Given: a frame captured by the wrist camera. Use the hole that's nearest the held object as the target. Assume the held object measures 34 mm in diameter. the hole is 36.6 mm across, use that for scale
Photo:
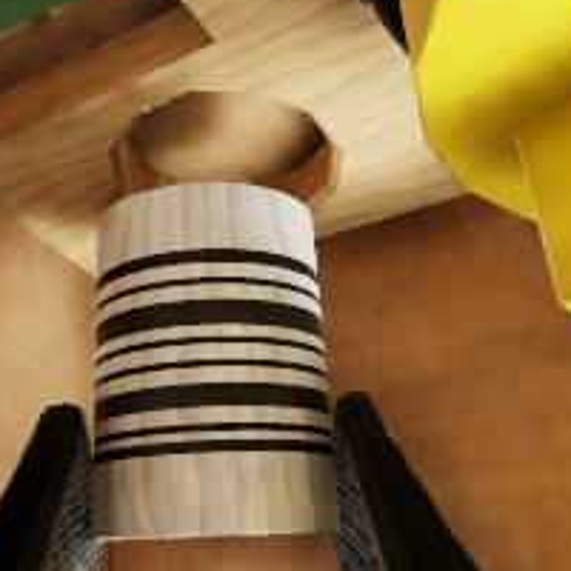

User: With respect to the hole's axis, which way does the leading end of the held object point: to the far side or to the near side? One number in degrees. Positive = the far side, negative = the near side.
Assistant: -13

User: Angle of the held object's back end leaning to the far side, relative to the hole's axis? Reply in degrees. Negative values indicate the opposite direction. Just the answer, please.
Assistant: 13

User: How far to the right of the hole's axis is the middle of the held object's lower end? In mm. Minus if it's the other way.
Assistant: -3.3

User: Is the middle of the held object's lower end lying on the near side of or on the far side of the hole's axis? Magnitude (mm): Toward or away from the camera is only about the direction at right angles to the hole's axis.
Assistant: 3.5 mm to the near side

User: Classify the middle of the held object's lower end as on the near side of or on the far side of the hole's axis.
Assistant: Near side

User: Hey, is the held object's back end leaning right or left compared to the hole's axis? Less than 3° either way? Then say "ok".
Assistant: Right

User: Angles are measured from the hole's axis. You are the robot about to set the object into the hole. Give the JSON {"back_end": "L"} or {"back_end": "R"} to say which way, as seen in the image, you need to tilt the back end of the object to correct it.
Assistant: {"back_end": "L"}
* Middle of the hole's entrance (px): (225,171)
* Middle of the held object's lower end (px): (204,226)
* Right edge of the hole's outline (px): (339,174)
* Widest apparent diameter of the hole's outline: 223 px
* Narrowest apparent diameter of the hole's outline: 141 px
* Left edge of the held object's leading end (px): (97,230)
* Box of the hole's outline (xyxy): [115, 93, 337, 234]
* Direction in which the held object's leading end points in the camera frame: [-0.04, -0.93, 0.37]
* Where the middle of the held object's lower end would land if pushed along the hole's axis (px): (206,158)
